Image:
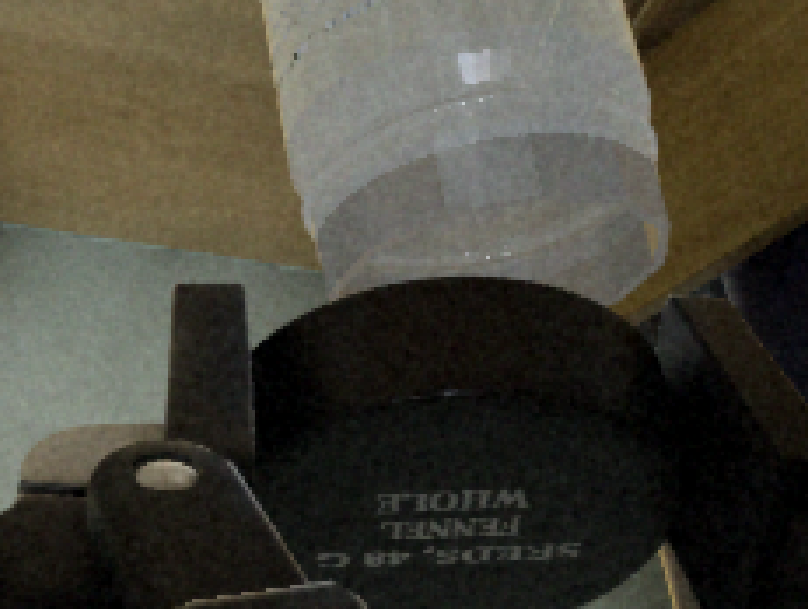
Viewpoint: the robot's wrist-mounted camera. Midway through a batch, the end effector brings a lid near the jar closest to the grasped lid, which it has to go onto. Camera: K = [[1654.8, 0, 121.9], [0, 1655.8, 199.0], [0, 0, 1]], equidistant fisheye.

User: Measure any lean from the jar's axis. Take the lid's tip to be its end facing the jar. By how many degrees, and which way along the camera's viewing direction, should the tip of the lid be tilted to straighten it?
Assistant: 17.0° toward the camera

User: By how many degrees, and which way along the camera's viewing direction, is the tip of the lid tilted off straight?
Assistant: 17.0° away from the camera

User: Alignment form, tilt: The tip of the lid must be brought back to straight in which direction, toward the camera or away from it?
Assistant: The tip must be brought back 17.0° toward the camera.

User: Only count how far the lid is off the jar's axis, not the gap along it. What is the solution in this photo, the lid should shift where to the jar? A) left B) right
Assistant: B

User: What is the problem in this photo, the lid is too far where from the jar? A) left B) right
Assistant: A

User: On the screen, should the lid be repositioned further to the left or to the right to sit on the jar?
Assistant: It should be repositioned further to the right.

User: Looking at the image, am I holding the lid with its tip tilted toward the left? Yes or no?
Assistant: No

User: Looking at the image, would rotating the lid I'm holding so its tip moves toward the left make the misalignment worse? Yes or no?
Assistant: No

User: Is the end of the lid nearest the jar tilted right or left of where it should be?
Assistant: right

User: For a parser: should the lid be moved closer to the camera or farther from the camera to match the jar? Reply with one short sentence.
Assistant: It should be moved farther from the camera.
